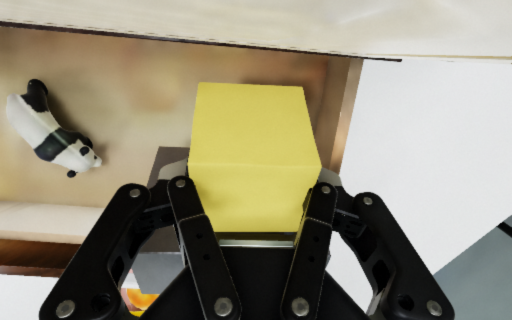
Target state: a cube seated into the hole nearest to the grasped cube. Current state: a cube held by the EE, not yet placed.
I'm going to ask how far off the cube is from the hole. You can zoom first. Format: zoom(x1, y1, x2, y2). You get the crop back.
zoom(120, 60, 370, 310)
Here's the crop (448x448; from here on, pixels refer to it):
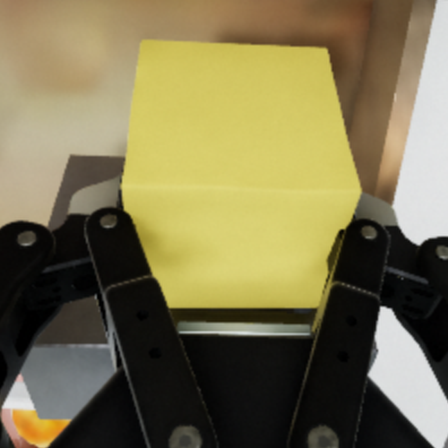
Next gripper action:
Swing the cube's back end 5.3° to the far side, pivoting on its leading end. Shift the cube 3 mm left. Then guide it straight in.
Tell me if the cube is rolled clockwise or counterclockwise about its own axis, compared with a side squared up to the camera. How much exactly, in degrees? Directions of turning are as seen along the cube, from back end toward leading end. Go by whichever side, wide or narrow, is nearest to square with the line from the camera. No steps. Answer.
5.8° counterclockwise
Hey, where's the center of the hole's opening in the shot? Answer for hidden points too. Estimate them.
(218, 237)
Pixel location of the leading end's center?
(226, 233)
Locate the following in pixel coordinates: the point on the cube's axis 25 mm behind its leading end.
(230, 188)
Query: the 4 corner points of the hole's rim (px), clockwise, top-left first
(143, 176), (294, 181), (312, 313), (121, 309)
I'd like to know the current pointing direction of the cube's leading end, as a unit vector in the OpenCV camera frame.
[-0.08, 0.66, 0.74]
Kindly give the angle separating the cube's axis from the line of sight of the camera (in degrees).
36.2
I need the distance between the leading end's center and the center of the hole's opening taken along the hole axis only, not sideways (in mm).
3
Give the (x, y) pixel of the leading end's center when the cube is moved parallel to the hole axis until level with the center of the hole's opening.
(225, 239)
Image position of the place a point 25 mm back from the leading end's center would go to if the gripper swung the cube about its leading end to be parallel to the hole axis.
(230, 183)
